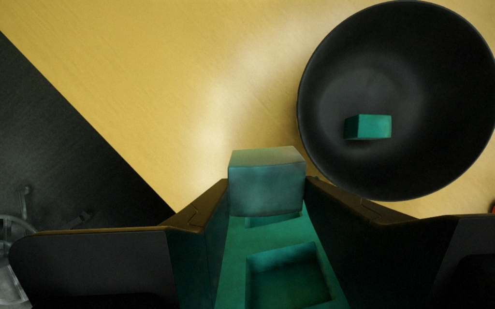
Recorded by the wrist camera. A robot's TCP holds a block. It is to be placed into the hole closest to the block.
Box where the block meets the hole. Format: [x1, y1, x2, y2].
[170, 39, 440, 309]
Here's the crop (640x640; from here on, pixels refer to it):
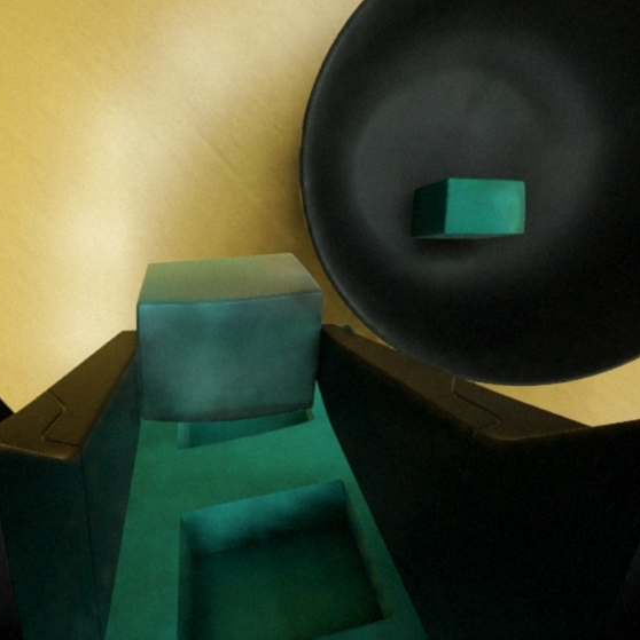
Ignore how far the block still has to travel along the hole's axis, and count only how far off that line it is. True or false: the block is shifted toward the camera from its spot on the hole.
False
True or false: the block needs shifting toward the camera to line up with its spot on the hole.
True
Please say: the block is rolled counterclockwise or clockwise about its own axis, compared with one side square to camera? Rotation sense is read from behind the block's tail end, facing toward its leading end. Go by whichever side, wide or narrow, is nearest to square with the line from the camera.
counterclockwise
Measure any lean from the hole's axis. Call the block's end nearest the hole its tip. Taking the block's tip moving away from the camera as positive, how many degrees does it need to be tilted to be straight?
2°
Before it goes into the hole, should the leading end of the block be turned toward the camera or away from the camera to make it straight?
away
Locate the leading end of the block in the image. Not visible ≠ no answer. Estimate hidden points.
[223, 385]
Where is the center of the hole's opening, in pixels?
[270, 557]
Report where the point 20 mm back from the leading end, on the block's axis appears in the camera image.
[222, 313]
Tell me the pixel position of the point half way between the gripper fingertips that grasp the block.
[219, 349]
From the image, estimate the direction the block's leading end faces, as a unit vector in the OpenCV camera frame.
[0.04, 0.95, 0.31]
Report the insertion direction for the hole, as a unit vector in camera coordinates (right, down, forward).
[0.23, 0.91, 0.35]
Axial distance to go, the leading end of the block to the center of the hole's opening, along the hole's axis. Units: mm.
35.4 mm
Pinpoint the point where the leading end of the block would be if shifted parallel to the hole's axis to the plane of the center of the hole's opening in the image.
[249, 489]
